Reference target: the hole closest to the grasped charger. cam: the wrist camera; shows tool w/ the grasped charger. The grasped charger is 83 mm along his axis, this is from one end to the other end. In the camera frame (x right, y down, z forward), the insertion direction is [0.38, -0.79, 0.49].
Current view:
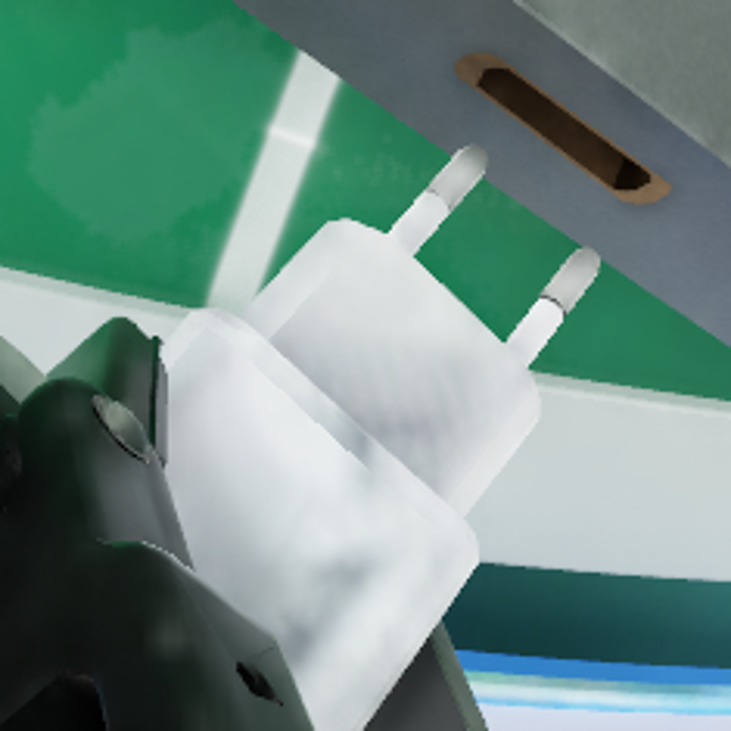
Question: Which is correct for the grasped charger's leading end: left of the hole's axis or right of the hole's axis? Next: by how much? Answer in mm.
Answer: right, 0.4 mm
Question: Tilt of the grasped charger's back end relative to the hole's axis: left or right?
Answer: left
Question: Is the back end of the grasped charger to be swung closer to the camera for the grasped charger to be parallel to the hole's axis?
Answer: no
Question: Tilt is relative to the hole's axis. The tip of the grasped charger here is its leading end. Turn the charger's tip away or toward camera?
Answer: toward
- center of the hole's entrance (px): (565, 131)
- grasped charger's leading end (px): (537, 202)
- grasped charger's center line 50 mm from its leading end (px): (271, 520)
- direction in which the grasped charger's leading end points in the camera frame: [0.57, -0.62, 0.53]
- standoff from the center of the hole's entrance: 10.3 mm
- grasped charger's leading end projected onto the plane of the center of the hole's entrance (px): (567, 133)
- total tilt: 15°
